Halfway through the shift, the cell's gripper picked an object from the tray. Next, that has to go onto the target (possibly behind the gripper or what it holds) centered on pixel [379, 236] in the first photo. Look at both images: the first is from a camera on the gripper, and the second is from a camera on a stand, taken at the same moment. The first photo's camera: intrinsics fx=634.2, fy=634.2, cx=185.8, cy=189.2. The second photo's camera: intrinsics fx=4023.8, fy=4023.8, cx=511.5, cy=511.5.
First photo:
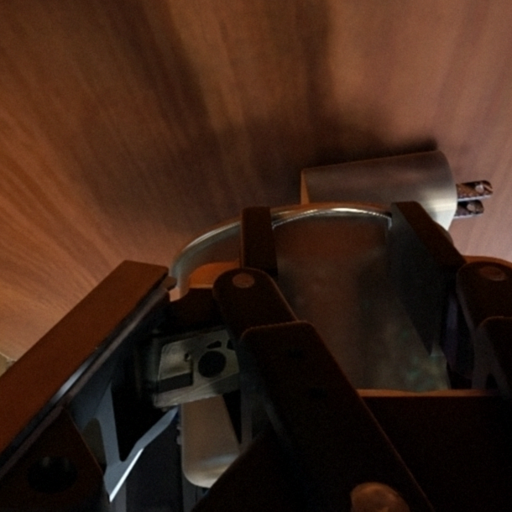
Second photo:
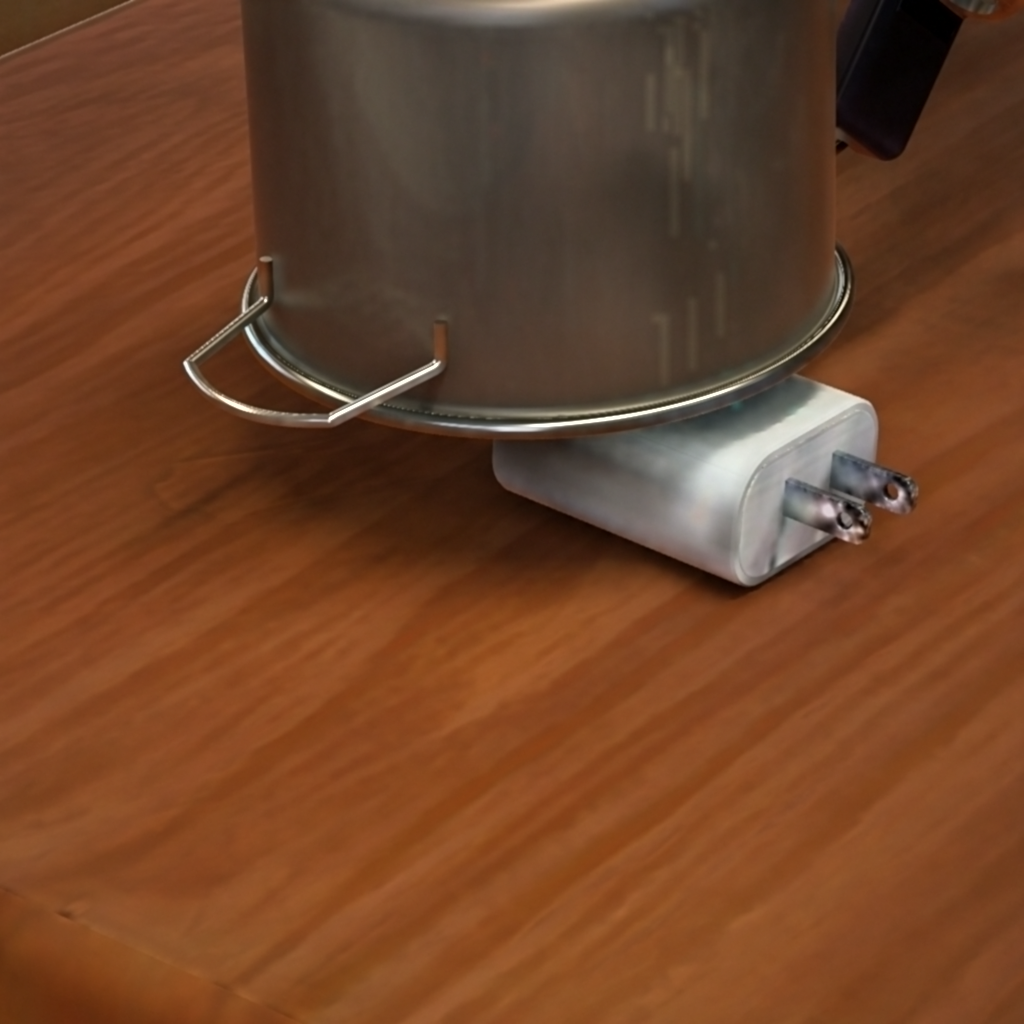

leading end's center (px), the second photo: (547, 300)
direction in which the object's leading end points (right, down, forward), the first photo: [-0.02, -0.88, 0.48]
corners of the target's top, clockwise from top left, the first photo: (311, 224), (459, 205), (442, 246), (309, 263)
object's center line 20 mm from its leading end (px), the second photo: (543, 184)
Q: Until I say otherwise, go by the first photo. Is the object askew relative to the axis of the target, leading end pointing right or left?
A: right
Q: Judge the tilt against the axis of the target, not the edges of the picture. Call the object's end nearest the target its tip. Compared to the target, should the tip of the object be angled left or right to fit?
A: Left.
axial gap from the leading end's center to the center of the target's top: 0.0060 m
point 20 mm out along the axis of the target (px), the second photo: (697, 261)
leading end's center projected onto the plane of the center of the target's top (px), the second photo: (545, 334)
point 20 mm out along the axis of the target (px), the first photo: (393, 289)
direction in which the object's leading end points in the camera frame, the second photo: [0.04, 0.88, 0.48]
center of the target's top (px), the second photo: (689, 378)
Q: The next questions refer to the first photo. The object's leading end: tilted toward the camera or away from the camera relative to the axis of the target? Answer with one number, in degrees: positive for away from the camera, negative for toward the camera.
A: -3
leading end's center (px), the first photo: (306, 264)
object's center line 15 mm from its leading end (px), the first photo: (311, 306)
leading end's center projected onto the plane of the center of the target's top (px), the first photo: (304, 249)
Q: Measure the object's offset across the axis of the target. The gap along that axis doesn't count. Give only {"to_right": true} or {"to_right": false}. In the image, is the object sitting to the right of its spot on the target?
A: {"to_right": false}
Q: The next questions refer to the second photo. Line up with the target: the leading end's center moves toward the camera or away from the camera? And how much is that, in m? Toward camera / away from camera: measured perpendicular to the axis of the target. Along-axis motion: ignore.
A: toward, 0.0127 m
